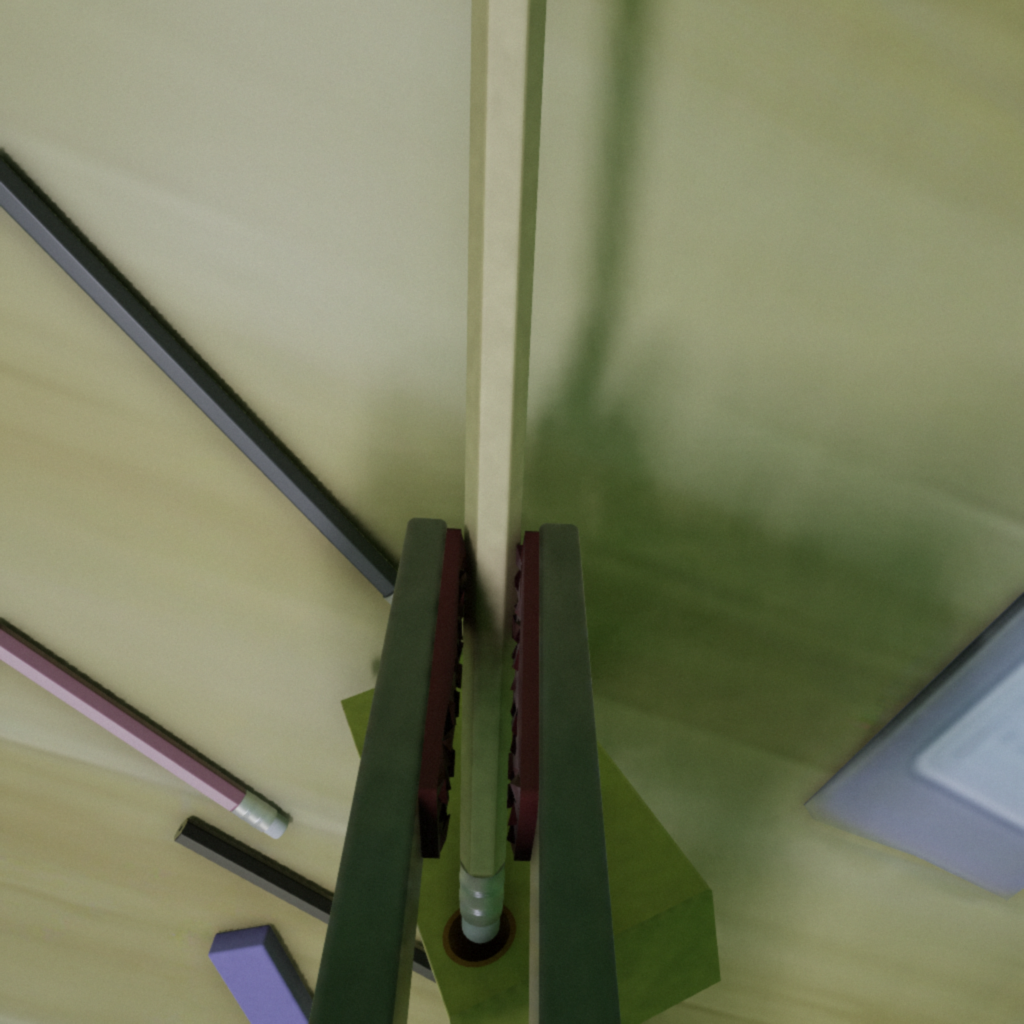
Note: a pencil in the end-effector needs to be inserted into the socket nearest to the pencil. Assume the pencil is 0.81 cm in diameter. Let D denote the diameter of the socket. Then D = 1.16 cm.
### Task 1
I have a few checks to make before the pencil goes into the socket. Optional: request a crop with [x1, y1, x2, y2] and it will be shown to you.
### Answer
[390, 820, 590, 1020]
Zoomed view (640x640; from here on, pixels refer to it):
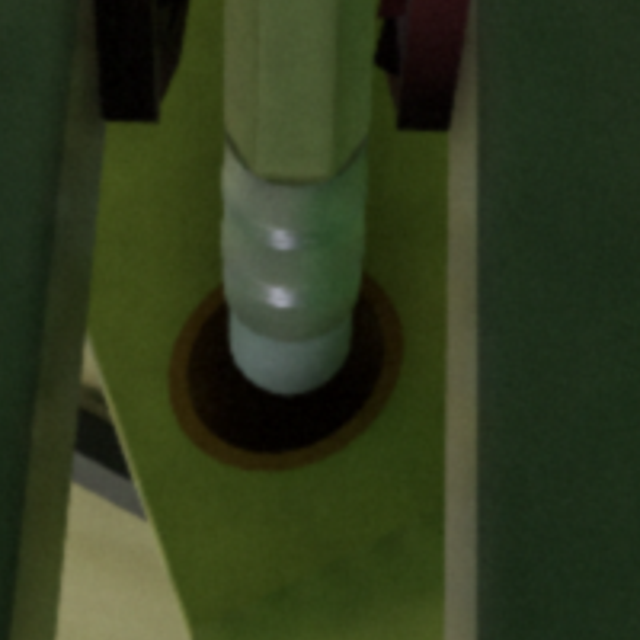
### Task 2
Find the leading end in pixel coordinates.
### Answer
x=289, y=346
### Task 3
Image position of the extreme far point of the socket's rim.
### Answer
x=262, y=277
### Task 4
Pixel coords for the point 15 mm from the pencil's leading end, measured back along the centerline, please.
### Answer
x=295, y=164
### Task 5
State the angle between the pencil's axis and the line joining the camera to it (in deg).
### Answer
37
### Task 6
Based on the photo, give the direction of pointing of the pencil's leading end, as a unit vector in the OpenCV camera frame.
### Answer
[-0.04, 0.89, 0.45]
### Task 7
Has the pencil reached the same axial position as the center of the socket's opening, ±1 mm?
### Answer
yes
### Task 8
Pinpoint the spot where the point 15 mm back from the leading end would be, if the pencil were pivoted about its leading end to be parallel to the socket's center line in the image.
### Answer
x=238, y=167
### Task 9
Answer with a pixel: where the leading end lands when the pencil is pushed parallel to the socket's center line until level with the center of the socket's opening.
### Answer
x=292, y=355
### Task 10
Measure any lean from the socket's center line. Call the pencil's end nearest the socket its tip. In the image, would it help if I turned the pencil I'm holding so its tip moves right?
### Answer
Yes
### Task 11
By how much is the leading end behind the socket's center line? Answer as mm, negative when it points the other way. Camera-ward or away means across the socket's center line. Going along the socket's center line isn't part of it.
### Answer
0
